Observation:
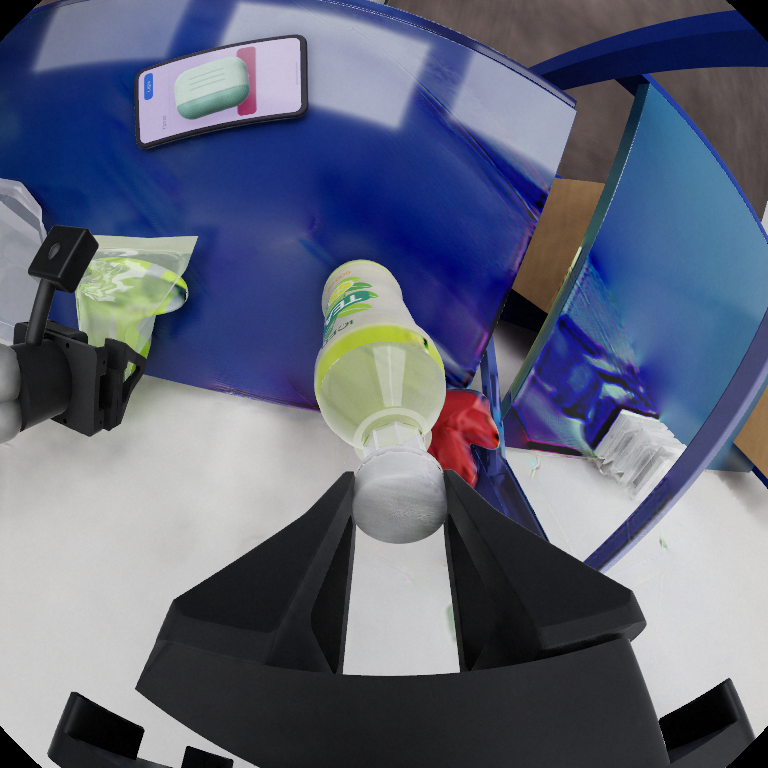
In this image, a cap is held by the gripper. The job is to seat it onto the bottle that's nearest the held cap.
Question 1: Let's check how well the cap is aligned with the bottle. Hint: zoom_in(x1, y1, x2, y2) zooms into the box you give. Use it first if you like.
zoom_in(320, 380, 470, 530)
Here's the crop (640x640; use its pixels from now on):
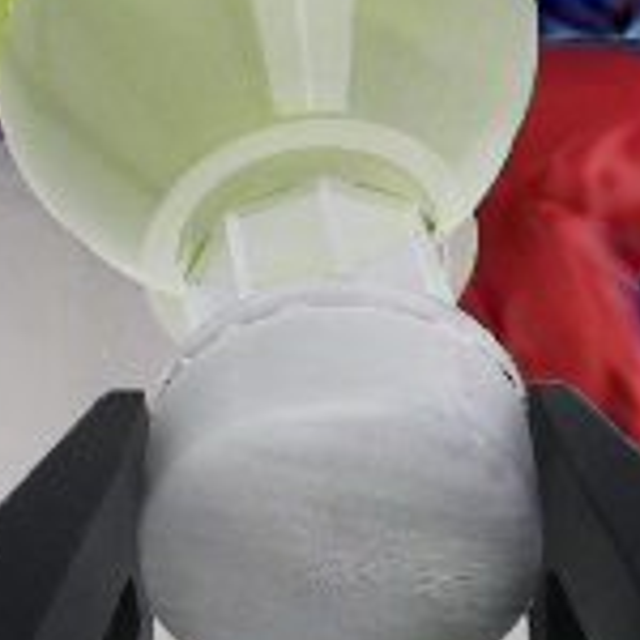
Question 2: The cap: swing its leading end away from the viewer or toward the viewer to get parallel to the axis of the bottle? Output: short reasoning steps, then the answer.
If it were straight, the cap would be seen about 49° from end-on
It's seen about 38° from end-on
Its rear end leans 49 - 38 = 11° toward the viewer, so its leading end points away from the viewer
So: toward
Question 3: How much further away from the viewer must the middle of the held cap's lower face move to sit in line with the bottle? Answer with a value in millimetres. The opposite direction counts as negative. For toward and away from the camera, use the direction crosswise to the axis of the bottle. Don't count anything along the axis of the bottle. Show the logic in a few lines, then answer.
Leading end at (339, 437), bottle at (337, 367)
Gap along the axis ≈ 11.0 mm
Pushed straight on, it lands at (317, 343)
Its miss has a component of 28.2 px toward the viewer
Scale that way ≈ 7.92 px/mm
Offset = 28.2 / 7.92 = 3.6 mm
So: 3.6
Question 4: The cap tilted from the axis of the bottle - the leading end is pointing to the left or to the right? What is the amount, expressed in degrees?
right, 8°
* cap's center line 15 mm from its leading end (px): (339, 562)
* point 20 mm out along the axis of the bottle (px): (380, 544)
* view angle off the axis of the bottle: 47°
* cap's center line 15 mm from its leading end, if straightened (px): (374, 582)
